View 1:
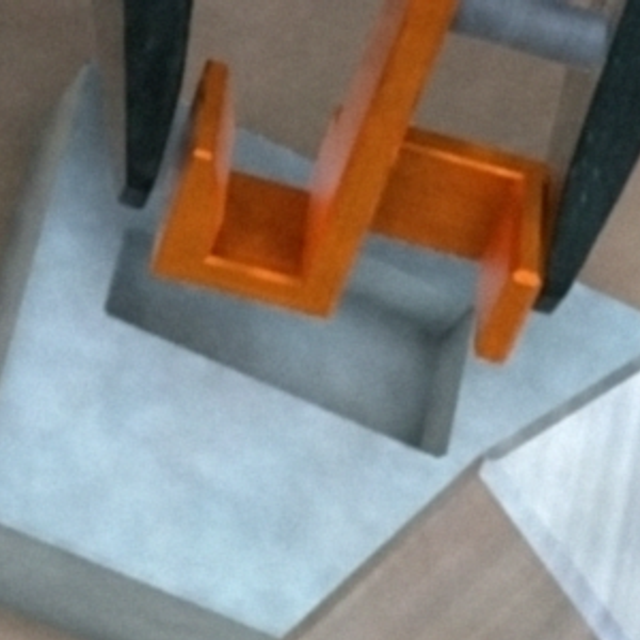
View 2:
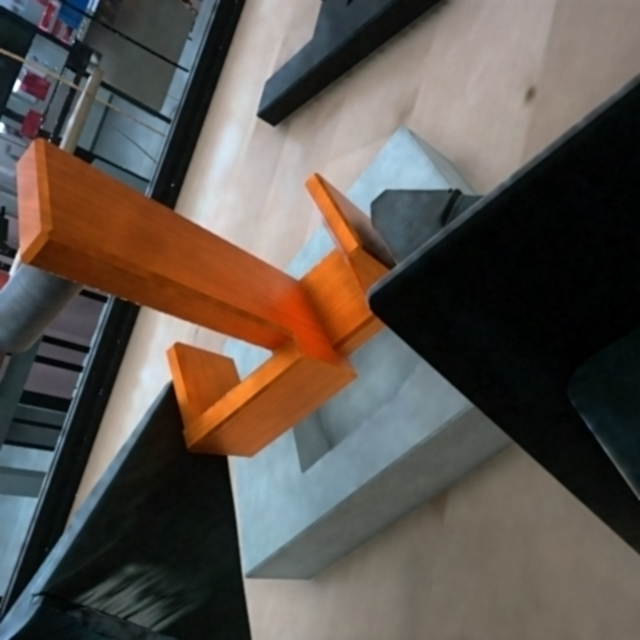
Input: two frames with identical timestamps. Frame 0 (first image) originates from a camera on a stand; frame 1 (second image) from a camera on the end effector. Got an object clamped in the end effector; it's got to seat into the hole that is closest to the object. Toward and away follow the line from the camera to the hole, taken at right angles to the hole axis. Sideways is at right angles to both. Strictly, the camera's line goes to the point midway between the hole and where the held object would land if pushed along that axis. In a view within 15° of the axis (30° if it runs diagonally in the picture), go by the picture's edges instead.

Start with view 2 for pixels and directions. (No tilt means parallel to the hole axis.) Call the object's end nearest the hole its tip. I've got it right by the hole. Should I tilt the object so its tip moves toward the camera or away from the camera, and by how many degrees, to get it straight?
Tip toward the camera, 17°
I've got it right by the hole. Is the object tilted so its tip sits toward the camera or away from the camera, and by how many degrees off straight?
Tip away from the camera, 17°
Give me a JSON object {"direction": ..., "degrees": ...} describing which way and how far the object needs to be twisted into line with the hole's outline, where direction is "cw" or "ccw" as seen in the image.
{"direction": "cw", "degrees": 2}
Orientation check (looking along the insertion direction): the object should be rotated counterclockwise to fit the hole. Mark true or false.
False
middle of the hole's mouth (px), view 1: (295, 308)
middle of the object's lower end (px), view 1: (334, 263)
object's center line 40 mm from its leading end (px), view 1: (418, 54)
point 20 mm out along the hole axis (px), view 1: (356, 242)
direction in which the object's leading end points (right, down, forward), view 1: [-0.29, 0.63, 0.72]
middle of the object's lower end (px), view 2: (315, 345)
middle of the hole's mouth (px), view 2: (359, 359)
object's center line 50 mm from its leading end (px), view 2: (100, 257)
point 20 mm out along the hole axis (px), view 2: (288, 334)
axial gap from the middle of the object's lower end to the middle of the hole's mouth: 13.0 mm
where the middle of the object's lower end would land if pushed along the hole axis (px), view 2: (360, 361)
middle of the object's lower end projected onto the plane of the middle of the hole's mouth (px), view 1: (295, 305)
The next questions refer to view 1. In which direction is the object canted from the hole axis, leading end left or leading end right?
right
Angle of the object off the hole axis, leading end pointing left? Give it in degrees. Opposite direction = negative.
-15
